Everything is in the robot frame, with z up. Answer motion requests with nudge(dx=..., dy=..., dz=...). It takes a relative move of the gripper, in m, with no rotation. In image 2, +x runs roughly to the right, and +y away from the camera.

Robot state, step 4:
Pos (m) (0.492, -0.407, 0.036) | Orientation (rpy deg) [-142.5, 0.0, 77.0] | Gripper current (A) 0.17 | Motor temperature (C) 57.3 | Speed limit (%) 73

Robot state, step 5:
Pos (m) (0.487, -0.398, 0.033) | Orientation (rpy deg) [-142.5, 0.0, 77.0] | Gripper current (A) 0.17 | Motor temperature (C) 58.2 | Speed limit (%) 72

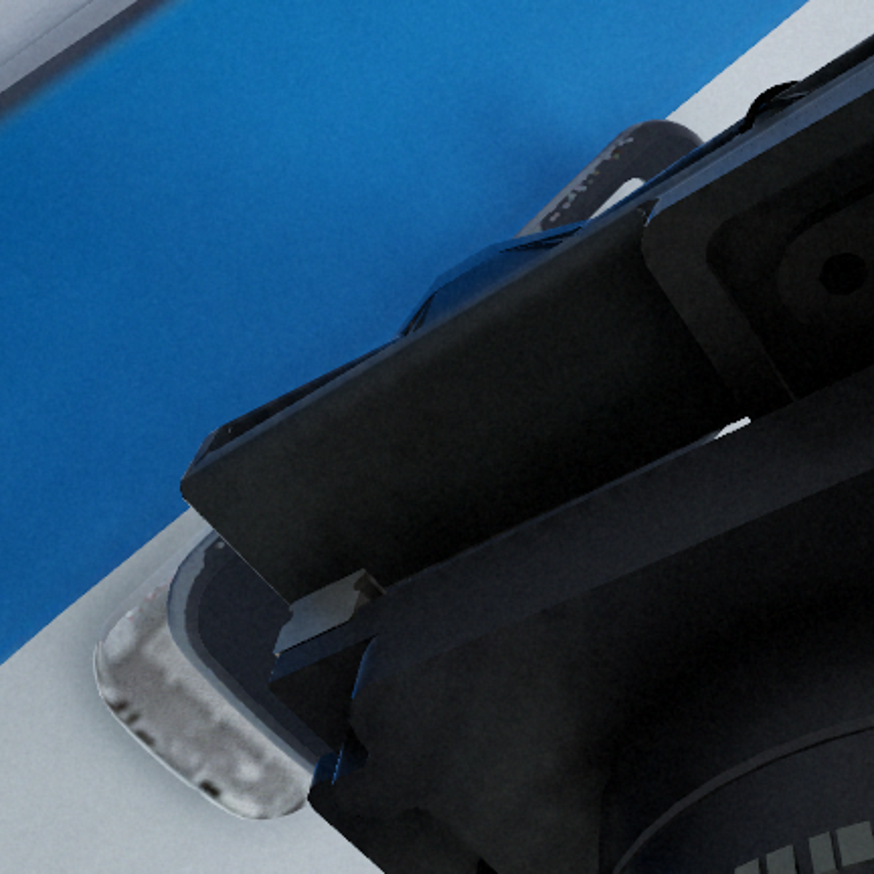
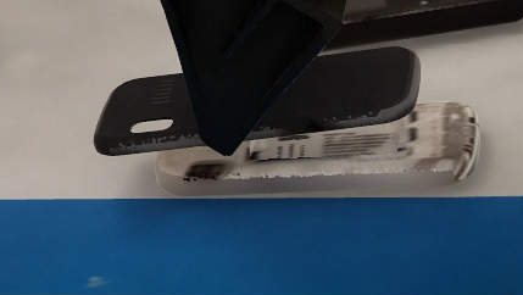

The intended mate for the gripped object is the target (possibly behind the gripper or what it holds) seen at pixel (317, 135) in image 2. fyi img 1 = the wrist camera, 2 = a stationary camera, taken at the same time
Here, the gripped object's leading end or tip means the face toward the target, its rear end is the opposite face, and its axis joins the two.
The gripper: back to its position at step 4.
nudge(dx=0.005, dy=-0.009, dz=0.003)
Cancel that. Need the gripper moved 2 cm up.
nudge(dx=0.000, dy=0.000, dz=0.020)
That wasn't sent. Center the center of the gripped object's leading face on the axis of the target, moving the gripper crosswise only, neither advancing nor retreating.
nudge(dx=0.020, dy=0.004, dz=0.000)
